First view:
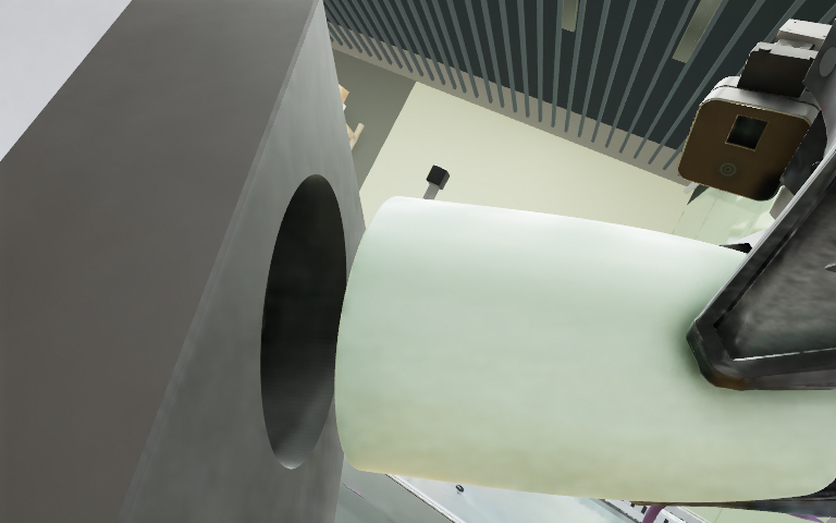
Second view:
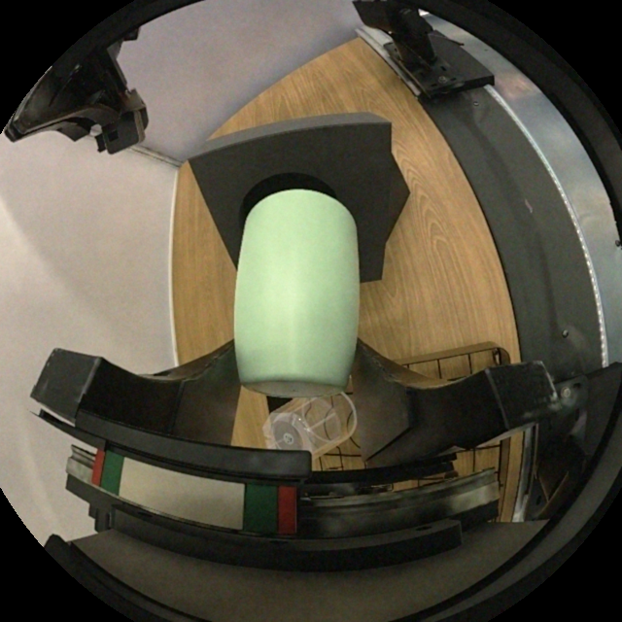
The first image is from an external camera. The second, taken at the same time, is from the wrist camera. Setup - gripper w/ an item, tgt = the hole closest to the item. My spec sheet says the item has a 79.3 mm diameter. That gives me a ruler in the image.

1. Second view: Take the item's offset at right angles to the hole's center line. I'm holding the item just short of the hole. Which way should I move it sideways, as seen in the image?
Left.
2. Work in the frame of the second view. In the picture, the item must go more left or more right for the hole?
More left
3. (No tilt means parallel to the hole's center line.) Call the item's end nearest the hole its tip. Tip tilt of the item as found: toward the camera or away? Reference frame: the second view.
As found, the tip is tilted 8° toward the camera.
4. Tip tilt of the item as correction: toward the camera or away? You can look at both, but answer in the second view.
As correction, the tip should be tilted 8° away from the camera.
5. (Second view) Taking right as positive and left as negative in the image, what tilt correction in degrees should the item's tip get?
-7°
